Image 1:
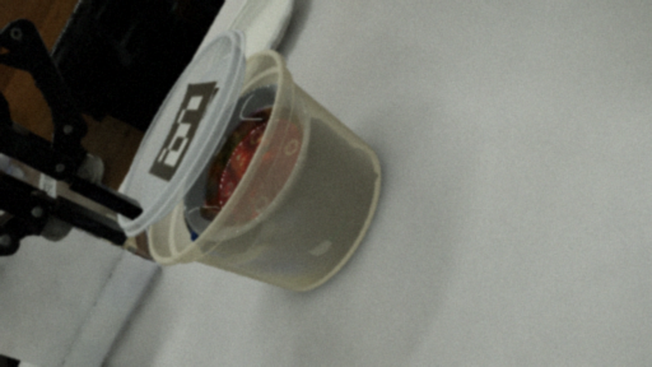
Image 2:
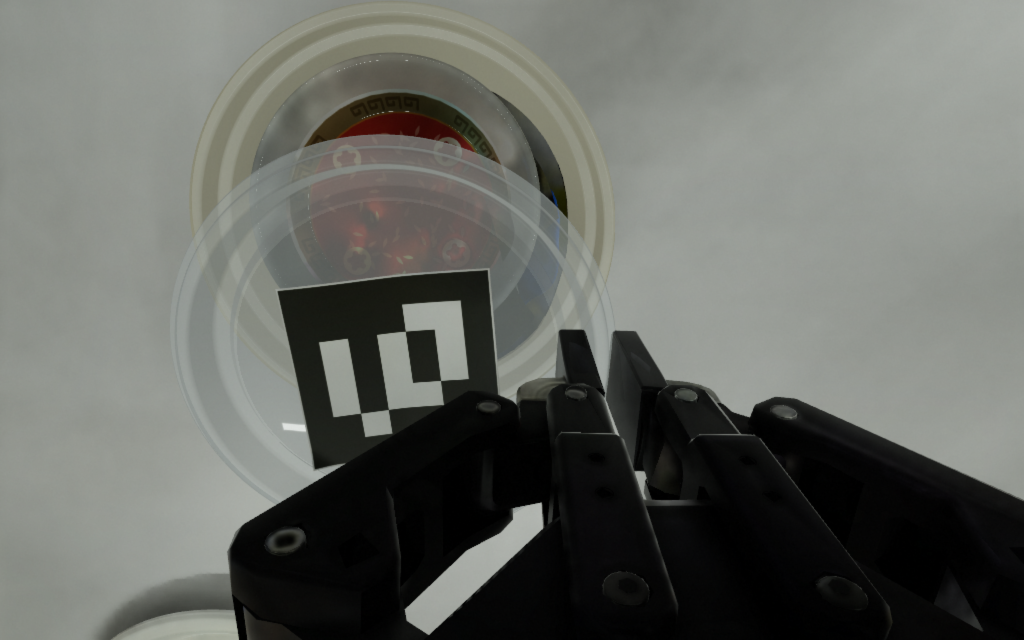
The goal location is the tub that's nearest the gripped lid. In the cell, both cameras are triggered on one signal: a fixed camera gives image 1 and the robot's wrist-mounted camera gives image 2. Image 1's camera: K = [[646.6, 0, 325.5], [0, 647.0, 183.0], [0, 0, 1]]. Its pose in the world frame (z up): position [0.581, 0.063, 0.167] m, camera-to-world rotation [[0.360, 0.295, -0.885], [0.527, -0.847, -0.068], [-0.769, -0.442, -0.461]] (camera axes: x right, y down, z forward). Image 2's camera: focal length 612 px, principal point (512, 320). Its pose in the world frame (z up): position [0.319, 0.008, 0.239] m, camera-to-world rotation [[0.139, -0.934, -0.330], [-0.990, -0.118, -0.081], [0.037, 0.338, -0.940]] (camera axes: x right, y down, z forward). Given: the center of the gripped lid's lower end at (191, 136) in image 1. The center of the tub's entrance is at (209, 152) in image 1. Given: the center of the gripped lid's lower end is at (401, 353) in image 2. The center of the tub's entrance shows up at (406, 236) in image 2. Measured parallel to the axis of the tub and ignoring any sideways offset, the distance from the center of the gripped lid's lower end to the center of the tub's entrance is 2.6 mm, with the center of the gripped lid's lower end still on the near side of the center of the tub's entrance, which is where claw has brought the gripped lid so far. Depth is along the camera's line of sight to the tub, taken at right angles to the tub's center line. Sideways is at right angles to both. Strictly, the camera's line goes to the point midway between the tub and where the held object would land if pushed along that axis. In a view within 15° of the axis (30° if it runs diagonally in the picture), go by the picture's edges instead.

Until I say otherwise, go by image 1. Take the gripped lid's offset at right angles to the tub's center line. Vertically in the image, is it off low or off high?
High
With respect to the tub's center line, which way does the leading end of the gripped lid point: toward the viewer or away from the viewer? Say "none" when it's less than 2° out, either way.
none
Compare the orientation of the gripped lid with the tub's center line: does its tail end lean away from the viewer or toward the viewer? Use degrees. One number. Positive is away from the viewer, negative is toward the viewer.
1
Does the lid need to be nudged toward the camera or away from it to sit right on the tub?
Toward it
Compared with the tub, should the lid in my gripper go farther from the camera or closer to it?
It should go closer to the camera.
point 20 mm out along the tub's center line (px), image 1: (173, 132)
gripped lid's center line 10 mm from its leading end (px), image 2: (396, 368)
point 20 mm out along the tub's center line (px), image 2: (395, 253)
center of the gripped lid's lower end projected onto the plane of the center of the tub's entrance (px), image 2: (402, 350)
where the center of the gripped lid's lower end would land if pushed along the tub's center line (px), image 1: (195, 138)
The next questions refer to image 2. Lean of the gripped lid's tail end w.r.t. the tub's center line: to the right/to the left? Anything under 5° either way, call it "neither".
neither
